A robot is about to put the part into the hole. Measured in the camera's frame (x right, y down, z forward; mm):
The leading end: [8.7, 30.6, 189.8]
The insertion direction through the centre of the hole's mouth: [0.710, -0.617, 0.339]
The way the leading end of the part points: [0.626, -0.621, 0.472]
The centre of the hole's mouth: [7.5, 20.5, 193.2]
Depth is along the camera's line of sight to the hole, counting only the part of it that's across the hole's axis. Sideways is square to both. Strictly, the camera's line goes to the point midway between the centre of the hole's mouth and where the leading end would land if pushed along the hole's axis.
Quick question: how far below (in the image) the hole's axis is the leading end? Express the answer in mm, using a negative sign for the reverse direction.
8.5

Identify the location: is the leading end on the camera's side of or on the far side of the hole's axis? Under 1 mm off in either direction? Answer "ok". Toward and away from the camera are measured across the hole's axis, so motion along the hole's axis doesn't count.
ok

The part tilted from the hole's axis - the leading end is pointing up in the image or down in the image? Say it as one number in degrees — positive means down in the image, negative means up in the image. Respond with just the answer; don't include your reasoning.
-4

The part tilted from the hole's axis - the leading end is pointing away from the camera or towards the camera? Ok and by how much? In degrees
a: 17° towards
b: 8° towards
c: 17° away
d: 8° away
d
